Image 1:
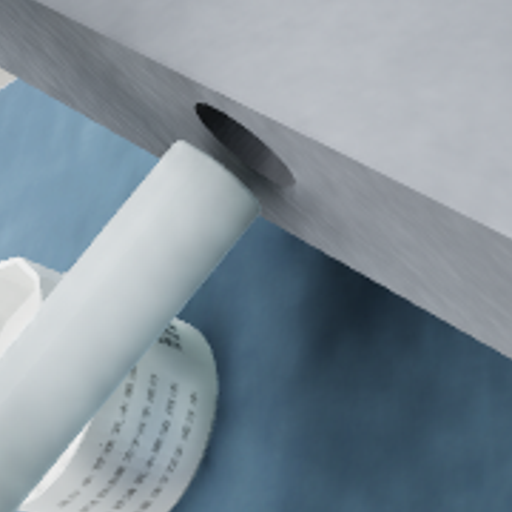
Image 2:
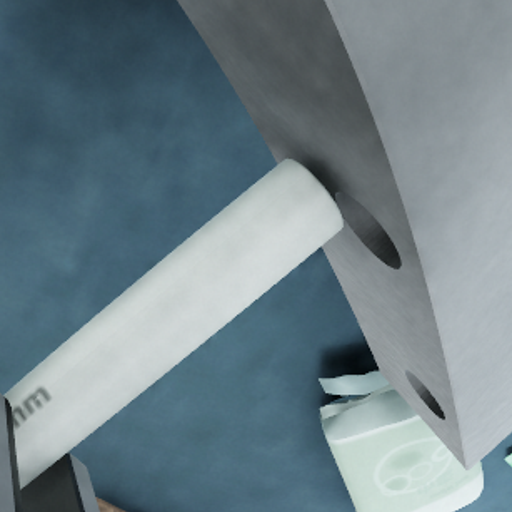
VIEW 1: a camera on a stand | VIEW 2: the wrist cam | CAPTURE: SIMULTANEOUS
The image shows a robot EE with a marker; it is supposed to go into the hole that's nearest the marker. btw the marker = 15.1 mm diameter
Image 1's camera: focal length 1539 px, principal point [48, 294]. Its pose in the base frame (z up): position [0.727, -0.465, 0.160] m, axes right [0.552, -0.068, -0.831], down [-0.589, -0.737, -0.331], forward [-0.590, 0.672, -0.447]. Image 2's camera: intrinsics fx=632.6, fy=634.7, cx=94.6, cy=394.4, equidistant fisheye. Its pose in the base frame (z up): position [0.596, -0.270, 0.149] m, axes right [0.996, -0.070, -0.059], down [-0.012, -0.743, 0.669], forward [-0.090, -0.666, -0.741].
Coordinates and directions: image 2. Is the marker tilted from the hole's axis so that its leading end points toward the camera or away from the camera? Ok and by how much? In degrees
away, 0.2 deg
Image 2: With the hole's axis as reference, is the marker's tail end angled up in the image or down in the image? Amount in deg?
up, 1.1 deg
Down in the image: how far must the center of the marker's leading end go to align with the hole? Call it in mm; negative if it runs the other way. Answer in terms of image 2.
+10.7
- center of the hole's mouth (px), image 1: [244, 145]
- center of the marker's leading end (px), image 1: [220, 174]
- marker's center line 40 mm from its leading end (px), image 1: [34, 401]
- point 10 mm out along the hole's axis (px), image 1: [196, 204]
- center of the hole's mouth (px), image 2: [367, 230]
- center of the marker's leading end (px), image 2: [315, 192]
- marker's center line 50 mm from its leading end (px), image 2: [92, 376]
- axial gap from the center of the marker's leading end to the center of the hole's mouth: 2.9 mm
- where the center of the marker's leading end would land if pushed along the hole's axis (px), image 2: [327, 181]
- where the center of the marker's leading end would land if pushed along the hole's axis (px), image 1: [233, 158]
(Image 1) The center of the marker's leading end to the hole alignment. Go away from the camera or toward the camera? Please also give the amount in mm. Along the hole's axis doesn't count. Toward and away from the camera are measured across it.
toward, 10.7 mm
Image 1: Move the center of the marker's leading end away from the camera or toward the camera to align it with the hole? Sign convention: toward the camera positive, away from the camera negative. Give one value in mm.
+10.7
